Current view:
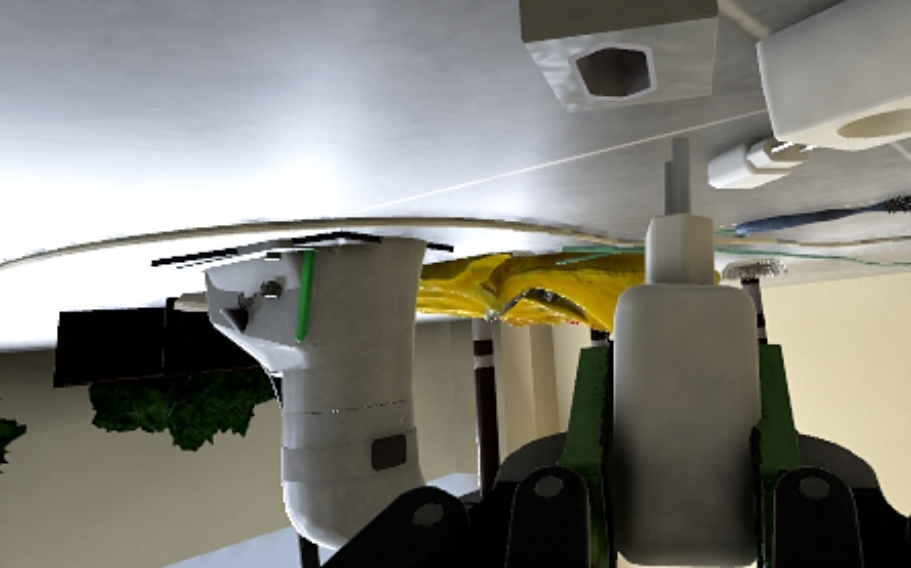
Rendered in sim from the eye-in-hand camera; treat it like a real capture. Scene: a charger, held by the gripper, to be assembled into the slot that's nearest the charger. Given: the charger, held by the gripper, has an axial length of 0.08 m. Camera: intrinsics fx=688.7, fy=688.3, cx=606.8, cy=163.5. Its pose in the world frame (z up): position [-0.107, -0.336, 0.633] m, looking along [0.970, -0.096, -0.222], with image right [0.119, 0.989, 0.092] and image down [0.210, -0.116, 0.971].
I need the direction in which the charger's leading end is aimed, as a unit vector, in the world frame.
[0.07, 0.10, -0.99]
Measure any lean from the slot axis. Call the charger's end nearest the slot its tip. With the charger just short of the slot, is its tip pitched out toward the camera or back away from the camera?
Back away from the camera
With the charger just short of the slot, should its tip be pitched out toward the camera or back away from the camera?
Out toward the camera
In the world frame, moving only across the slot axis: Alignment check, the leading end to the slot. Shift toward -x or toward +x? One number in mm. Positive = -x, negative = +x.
0.4
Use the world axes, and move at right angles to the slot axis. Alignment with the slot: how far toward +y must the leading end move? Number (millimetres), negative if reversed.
-12.1
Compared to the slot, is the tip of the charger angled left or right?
Right.
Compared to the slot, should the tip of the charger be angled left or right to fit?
Left.
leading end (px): (676, 151)
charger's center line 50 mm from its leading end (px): (678, 381)
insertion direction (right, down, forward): [-0.09, -0.97, 0.22]
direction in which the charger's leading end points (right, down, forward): [0.02, -0.96, 0.28]
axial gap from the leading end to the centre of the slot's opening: 20.1 mm
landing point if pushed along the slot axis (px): (666, 68)
